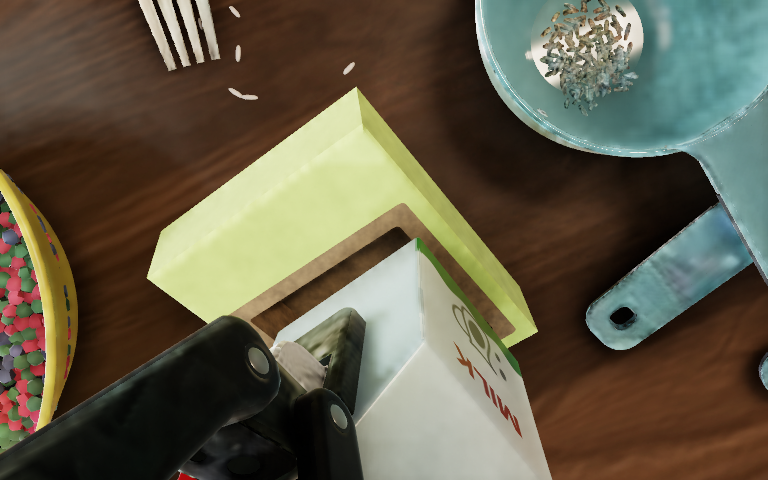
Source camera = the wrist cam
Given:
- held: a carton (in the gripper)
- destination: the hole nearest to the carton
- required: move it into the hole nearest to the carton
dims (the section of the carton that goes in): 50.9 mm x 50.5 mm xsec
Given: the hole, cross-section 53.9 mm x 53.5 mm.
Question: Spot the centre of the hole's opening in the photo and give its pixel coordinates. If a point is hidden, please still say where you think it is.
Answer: [376, 325]
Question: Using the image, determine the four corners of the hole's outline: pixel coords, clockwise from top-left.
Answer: [248, 320], [398, 224], [495, 330], [358, 406]
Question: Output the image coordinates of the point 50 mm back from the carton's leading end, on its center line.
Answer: [398, 468]
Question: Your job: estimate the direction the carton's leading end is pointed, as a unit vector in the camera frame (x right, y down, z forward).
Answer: [0.02, -0.37, 0.93]
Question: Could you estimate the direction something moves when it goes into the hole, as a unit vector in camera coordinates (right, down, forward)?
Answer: [-0.10, -0.60, 0.80]
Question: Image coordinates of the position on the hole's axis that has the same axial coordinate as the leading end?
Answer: [379, 350]
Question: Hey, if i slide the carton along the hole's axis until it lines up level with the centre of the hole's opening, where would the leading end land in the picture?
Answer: [394, 322]
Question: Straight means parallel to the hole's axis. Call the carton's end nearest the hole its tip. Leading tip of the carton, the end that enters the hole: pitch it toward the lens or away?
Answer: Toward the lens
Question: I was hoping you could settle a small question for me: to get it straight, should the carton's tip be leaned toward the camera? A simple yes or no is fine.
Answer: Yes
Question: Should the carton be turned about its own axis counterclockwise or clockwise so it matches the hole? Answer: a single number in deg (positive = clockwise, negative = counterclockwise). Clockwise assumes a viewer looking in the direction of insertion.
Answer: 1
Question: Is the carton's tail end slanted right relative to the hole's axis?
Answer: No
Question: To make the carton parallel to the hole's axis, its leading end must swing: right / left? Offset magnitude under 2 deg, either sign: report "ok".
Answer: Left
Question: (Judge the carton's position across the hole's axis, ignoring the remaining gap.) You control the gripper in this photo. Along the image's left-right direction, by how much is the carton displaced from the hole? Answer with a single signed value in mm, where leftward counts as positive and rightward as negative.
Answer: -5.8 mm
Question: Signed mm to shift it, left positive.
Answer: 5.8 mm
